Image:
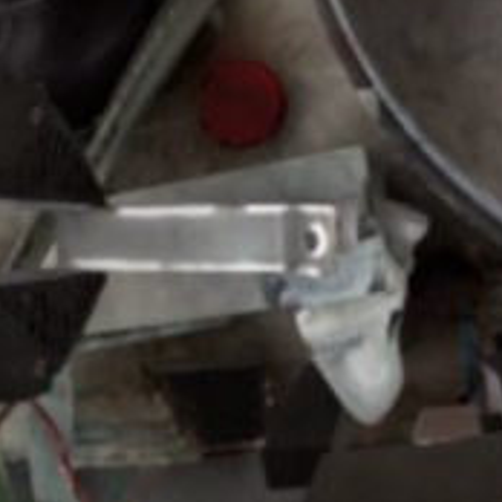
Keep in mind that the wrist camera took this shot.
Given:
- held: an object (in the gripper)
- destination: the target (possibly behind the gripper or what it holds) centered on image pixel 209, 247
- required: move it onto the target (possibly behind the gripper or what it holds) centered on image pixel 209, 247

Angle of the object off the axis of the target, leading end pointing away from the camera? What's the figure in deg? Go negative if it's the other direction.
8

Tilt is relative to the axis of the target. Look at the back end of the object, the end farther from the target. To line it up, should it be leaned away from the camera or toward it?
Away

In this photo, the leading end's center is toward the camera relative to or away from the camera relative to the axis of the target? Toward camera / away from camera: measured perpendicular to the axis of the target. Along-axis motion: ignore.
Toward

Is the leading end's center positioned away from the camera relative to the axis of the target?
No

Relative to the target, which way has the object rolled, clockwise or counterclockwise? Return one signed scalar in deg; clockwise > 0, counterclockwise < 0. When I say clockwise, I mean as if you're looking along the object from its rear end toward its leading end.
9

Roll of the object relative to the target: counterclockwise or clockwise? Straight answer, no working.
Clockwise

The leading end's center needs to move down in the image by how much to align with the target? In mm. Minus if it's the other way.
5.9

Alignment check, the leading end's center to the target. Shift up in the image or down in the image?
Down

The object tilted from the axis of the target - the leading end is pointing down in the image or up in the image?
Up
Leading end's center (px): (228, 226)
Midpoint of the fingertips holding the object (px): (66, 238)
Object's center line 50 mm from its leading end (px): (202, 237)
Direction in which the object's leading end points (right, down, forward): [0.03, -0.09, 1.00]
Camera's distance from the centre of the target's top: 25.7 cm
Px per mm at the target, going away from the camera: 2.5

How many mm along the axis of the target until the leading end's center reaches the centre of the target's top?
Hard to tell at this size: roughly 0 to 24 mm. A closer look would help.
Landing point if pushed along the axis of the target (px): (234, 225)
